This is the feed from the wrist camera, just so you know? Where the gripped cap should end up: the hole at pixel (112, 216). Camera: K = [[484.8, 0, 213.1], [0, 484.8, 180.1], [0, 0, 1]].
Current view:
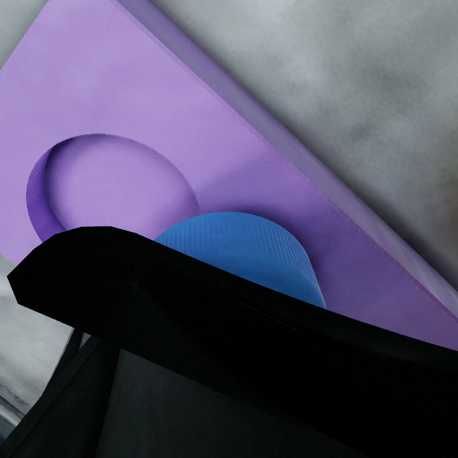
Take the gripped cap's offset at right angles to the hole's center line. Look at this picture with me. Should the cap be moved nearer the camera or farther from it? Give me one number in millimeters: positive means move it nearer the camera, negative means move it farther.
+1.0 mm
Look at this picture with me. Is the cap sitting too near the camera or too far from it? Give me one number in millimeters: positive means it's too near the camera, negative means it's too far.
-1.0 mm
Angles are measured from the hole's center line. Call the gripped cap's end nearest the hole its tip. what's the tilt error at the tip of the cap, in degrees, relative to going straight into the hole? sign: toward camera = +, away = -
-5°
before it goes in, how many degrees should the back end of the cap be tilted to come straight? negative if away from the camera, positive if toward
-5°
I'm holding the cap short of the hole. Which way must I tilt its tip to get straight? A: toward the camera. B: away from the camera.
A
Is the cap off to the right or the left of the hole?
It's off to the right.
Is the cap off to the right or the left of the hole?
It's off to the right.
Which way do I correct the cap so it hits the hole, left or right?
left
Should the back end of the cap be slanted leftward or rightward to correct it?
It should be slanted leftward.
